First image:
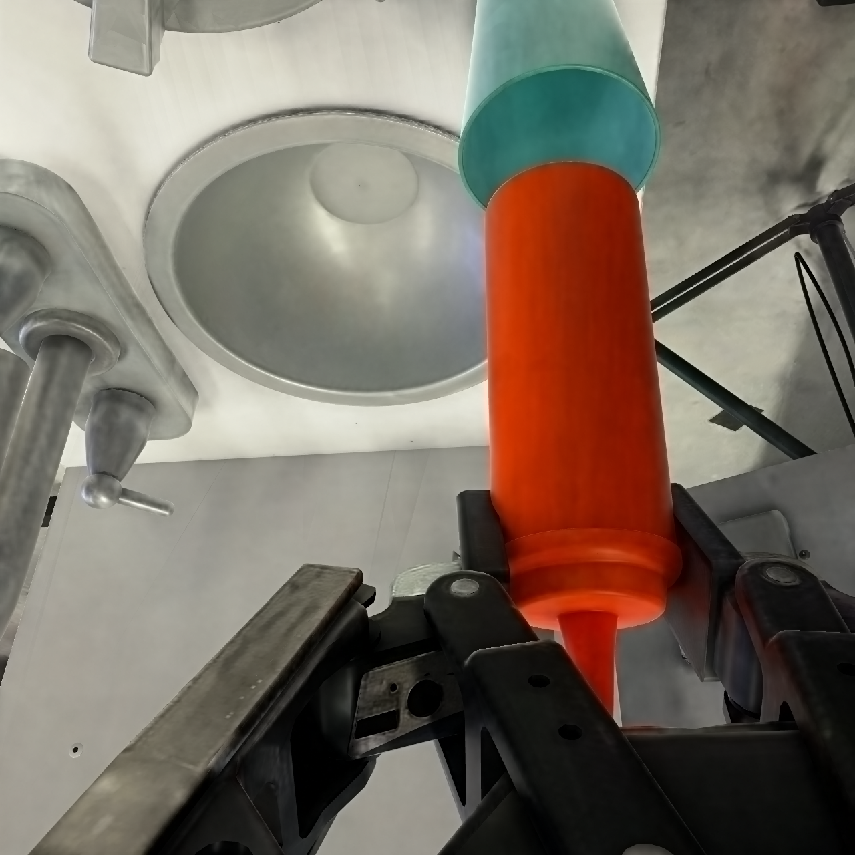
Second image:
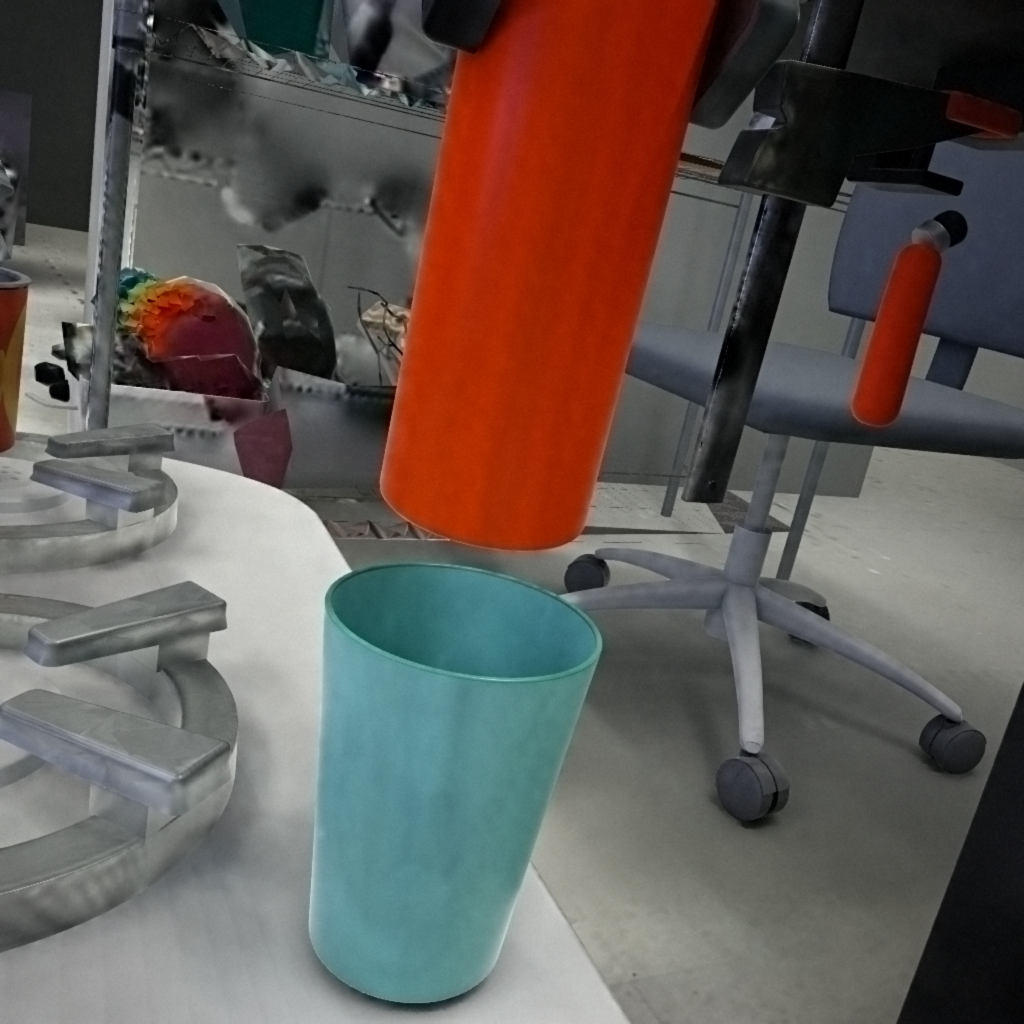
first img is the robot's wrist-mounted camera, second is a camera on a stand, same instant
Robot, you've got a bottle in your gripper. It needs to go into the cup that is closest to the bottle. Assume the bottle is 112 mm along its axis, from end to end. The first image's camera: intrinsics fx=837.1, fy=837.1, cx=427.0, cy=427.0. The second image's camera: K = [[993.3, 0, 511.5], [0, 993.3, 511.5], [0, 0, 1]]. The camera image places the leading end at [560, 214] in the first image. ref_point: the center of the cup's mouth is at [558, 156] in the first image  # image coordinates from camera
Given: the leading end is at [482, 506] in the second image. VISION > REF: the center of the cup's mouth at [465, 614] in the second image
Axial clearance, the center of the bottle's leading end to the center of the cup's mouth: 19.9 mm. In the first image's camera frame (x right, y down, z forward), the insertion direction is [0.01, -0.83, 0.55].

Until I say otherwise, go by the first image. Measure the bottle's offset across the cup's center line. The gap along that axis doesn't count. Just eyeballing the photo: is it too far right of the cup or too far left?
It's too far left.
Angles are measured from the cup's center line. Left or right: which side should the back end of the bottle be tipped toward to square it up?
Right
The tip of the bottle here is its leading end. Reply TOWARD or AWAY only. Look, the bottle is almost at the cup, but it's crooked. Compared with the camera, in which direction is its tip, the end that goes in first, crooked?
TOWARD
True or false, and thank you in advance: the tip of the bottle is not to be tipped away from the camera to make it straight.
False
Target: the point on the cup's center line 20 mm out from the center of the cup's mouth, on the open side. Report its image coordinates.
[564, 213]
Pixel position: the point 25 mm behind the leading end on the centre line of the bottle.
[566, 303]
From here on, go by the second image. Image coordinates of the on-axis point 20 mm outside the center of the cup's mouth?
[486, 505]
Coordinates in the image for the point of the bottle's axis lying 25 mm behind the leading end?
[513, 363]
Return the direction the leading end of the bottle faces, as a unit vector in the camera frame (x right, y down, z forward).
[-0.21, 0.90, 0.38]
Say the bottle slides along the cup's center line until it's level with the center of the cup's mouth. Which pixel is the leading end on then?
[461, 614]
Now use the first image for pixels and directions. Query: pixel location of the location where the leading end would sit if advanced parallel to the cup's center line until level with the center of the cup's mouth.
[554, 157]
